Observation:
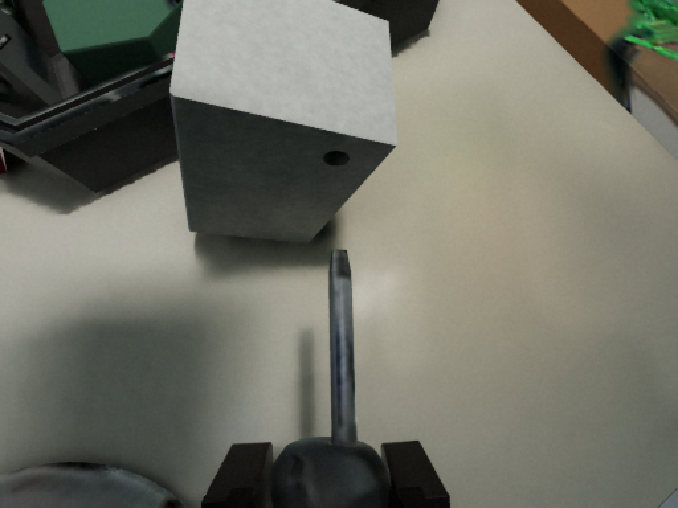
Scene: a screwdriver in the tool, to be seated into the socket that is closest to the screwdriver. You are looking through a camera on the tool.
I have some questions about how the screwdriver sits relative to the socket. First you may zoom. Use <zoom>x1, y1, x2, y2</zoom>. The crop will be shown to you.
<zoom>170, 120, 460, 410</zoom>
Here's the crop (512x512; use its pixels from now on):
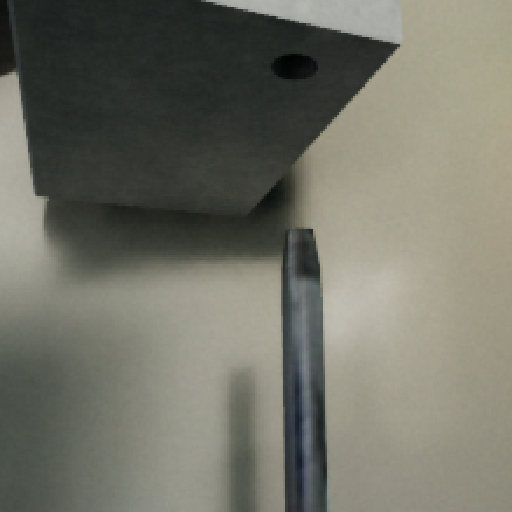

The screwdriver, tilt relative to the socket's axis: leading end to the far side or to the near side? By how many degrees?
Near side, 3.1°

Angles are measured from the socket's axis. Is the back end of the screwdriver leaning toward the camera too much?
No

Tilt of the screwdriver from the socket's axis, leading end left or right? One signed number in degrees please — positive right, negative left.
0.3

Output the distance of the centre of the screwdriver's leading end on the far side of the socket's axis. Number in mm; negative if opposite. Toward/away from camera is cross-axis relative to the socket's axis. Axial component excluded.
3

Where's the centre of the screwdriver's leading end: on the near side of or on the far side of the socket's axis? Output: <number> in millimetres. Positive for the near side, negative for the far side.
-3
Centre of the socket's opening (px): (294, 67)
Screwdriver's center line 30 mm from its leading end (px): (303, 479)
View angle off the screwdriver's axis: 75.9°
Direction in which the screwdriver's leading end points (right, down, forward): [-0.01, -0.97, 0.23]
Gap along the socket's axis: 22 mm
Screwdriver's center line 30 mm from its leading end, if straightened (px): (304, 481)
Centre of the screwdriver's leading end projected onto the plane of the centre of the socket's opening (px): (297, 77)
